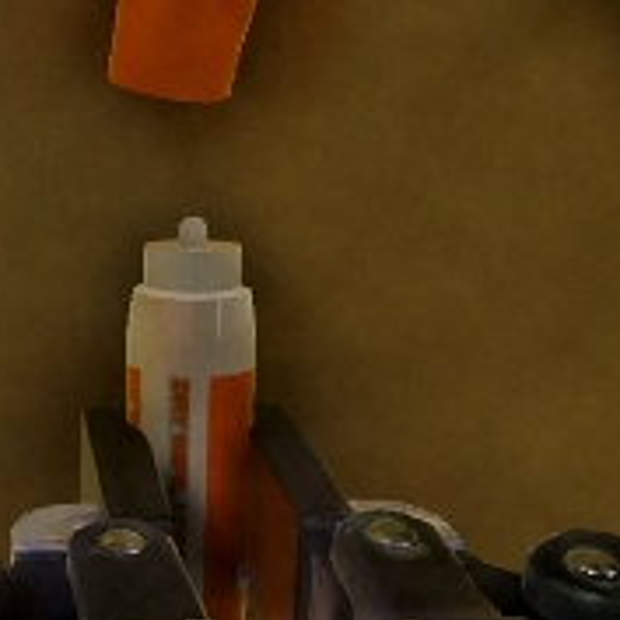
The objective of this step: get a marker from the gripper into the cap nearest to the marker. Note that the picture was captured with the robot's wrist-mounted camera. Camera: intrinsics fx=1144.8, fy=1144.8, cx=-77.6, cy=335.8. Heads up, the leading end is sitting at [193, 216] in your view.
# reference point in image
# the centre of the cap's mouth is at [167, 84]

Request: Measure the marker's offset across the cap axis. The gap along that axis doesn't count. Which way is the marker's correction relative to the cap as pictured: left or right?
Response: Left

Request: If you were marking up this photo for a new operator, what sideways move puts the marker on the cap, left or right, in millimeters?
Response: Left, 6.9 mm

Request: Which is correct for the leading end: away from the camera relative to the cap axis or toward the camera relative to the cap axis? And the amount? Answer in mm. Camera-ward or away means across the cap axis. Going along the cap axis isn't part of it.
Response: Away, 2.0 mm

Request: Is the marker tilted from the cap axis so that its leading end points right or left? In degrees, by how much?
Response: Left, 11 deg

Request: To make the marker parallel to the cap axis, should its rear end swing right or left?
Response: Left

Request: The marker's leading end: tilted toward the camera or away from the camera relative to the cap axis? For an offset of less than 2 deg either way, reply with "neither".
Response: Away

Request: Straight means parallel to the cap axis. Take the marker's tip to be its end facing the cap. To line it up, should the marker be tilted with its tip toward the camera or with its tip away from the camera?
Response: Tilt it 12° with its tip toward the camera.

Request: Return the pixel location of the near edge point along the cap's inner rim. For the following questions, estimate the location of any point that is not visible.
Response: [163, 97]

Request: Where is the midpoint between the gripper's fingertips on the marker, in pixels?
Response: [176, 463]

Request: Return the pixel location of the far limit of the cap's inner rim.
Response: [171, 72]

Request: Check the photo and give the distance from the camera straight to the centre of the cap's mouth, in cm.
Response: 15.1 cm

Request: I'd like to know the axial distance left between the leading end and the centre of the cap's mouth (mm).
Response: 17.2 mm

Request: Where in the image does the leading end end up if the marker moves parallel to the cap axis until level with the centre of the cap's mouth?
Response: [223, 90]

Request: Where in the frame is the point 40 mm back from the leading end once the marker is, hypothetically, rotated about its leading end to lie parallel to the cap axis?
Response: [134, 466]
